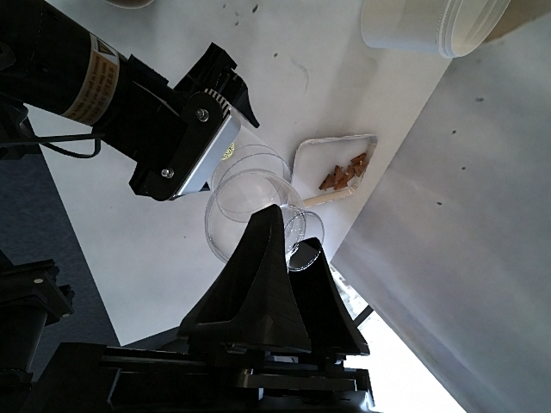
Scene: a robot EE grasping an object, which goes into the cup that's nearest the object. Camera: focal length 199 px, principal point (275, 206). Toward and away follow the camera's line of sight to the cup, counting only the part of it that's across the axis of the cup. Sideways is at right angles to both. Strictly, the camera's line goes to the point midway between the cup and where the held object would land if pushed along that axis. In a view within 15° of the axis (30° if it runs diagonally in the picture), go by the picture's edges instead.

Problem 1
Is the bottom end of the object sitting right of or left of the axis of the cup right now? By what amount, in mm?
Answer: Left, 21 mm
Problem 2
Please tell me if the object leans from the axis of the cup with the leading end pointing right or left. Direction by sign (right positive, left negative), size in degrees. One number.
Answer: -18.3
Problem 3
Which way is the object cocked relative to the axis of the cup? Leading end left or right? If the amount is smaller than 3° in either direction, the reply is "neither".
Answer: Left
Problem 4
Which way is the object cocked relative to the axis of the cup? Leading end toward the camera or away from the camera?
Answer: Away
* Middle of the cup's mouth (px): (257, 191)
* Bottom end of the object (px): (247, 215)
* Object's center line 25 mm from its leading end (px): (262, 222)
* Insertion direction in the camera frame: [-0.46, -0.59, 0.67]
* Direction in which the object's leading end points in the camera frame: [-0.58, -0.18, 0.79]
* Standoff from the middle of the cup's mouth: 27 mm
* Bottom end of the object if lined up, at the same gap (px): (268, 206)
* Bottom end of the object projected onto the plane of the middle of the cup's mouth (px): (237, 199)
